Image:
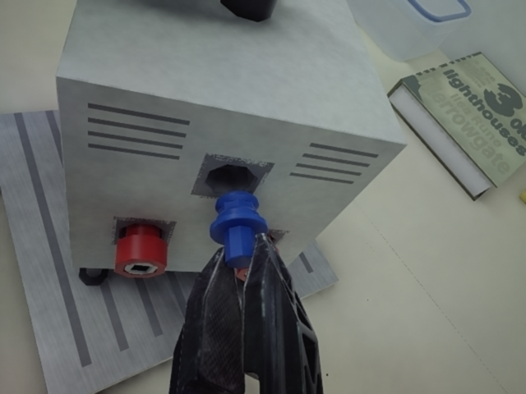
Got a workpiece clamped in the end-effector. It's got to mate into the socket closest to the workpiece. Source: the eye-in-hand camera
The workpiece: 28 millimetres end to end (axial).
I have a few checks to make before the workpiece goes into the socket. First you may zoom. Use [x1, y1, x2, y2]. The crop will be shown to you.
[140, 170, 280, 310]
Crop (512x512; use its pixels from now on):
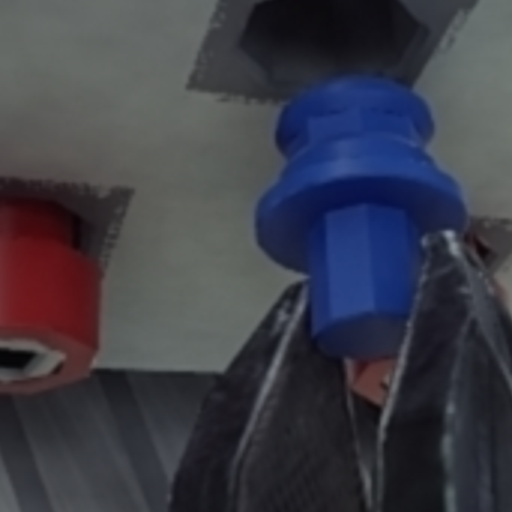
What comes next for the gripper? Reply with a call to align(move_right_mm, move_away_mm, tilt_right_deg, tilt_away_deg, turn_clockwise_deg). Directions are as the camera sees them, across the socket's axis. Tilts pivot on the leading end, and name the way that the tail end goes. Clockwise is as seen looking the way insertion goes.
align(-2.1, -8.9, 1, 1, 0)
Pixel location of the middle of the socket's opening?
(328, 40)
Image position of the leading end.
(353, 112)
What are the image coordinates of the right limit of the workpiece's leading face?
(428, 106)
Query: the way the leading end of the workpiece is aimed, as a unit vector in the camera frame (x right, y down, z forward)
[-0.10, -0.82, 0.56]
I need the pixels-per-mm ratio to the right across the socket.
9.1
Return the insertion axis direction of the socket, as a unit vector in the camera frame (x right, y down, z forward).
[-0.11, -0.83, 0.55]
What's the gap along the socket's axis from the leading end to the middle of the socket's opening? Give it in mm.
3.9 mm
